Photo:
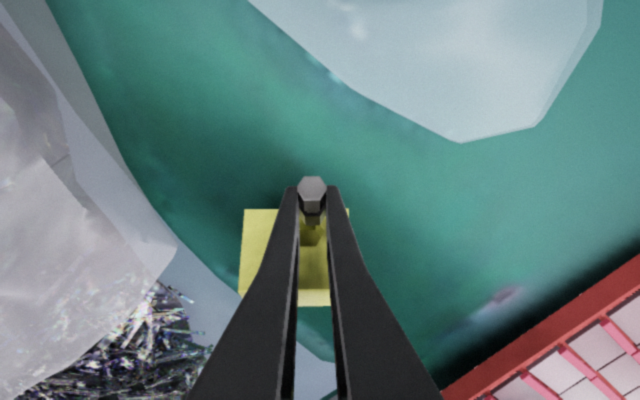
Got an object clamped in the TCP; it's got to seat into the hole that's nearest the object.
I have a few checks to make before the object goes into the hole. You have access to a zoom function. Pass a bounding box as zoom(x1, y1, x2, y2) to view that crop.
zoom(250, 160, 360, 270)
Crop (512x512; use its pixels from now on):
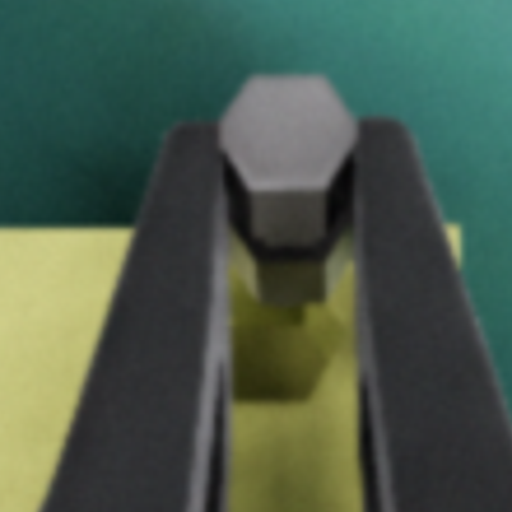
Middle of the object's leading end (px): x=291, y=256
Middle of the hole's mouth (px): x=265, y=334
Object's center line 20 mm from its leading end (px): x=287, y=126
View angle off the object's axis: 25.3 degrees
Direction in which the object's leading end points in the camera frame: [0.00, 0.46, 0.89]
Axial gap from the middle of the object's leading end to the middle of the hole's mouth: 11 mm
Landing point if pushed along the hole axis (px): x=292, y=314
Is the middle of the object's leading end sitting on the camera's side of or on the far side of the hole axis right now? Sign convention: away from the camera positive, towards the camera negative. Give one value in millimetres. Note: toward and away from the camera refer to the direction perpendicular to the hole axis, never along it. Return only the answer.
2
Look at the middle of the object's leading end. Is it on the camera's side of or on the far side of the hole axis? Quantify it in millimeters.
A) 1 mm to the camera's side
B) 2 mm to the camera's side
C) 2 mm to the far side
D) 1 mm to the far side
C
